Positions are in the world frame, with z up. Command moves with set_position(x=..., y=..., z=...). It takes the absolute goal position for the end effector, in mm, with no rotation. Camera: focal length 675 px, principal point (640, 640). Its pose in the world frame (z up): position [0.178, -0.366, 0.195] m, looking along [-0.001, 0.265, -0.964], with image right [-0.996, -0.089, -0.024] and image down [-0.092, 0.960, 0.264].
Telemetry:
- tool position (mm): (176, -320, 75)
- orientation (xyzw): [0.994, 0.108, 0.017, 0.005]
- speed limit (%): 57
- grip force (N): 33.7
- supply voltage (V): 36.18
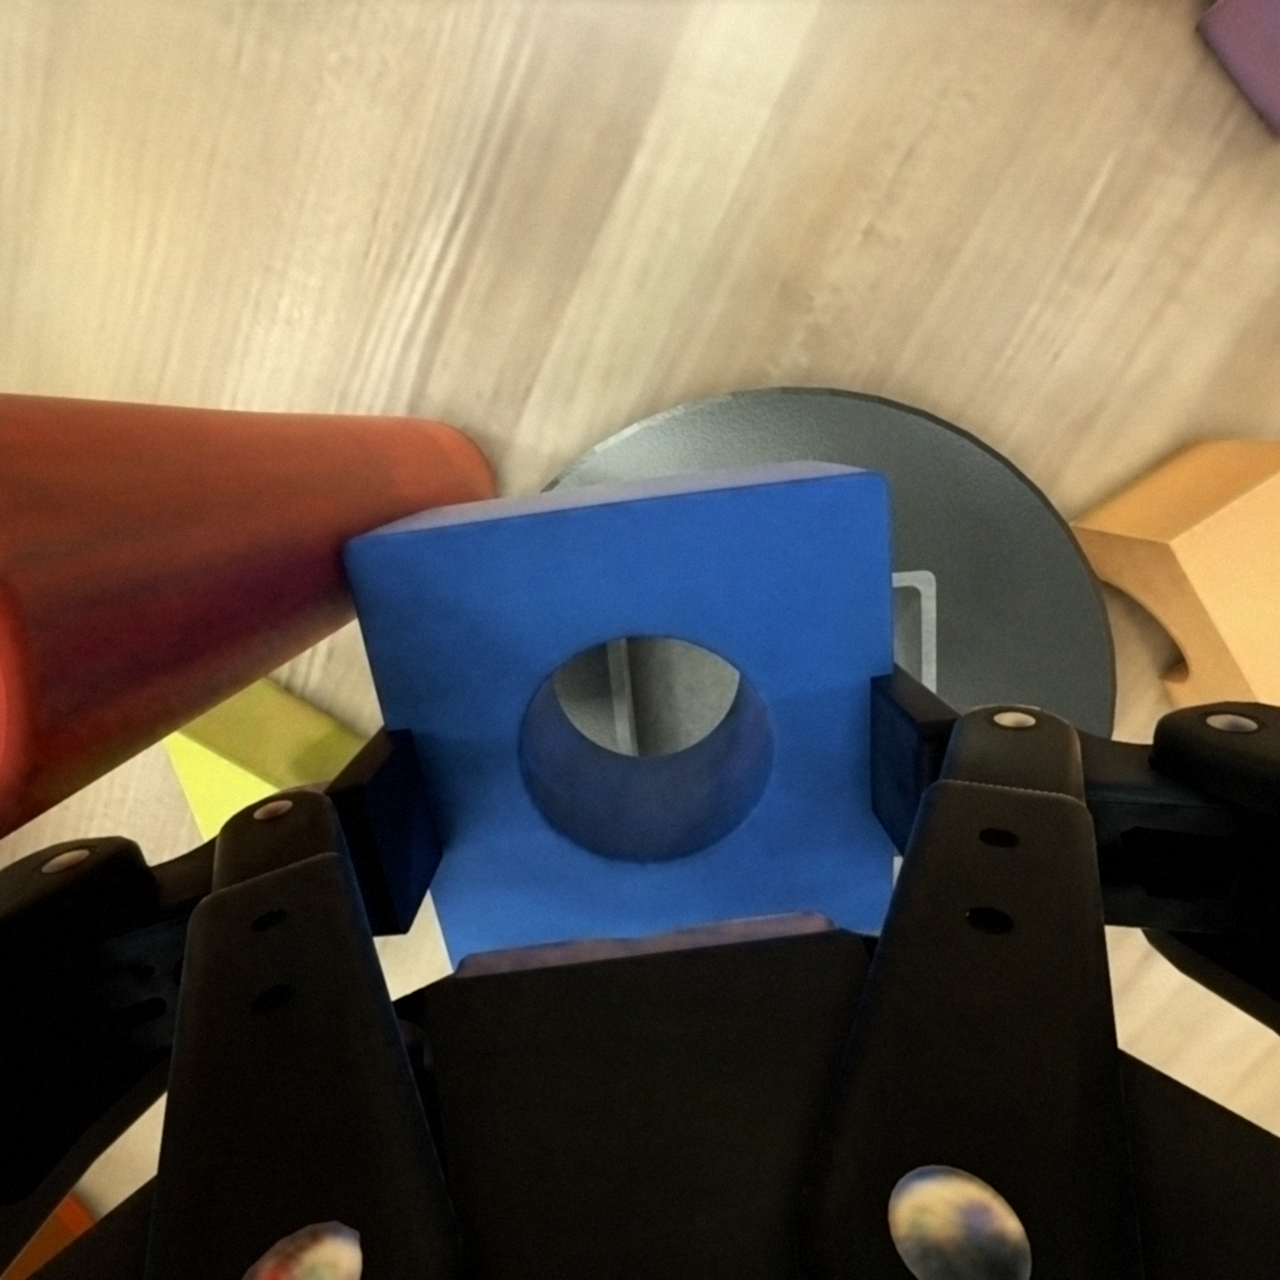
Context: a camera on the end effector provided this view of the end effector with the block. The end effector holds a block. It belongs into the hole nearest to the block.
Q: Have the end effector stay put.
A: set_position(x=176, y=-320, z=75)
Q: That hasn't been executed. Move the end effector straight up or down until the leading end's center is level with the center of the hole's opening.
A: set_position(x=176, y=-320, z=40)
